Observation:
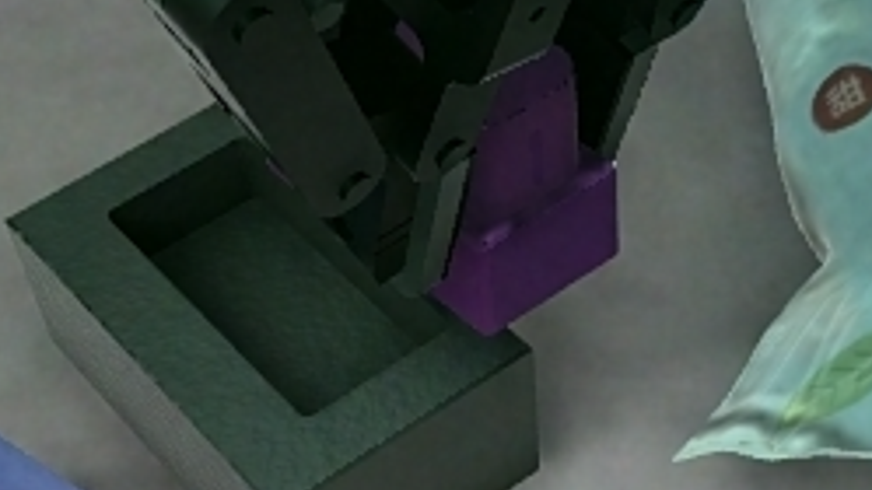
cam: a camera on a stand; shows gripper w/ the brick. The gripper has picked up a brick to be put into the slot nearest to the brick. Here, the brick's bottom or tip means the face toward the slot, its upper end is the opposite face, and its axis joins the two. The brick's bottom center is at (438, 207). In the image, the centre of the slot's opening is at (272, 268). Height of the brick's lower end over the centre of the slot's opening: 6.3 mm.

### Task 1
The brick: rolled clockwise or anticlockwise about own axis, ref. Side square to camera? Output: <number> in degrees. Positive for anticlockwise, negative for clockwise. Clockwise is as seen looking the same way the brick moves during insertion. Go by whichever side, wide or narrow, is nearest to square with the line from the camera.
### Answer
34
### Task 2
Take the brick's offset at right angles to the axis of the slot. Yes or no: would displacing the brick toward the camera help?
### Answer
Yes
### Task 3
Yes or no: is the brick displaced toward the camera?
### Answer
No
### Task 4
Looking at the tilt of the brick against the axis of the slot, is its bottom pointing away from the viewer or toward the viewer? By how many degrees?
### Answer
Toward, 5°
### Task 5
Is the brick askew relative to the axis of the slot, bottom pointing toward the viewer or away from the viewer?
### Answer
Toward
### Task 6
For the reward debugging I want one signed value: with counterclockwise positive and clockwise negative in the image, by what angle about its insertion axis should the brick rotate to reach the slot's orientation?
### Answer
-2°
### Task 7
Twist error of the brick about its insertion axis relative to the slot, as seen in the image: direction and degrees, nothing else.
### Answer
counterclockwise 2°
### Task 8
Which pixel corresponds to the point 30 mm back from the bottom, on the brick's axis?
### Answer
(420, 63)
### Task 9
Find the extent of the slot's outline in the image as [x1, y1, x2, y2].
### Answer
[103, 134, 452, 420]
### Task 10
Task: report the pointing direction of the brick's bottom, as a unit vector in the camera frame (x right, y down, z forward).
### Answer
[0.08, 0.64, 0.77]
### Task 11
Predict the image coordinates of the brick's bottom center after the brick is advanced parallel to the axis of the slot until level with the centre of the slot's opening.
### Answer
(440, 233)
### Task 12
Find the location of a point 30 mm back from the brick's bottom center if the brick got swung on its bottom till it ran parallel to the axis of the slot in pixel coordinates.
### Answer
(423, 73)
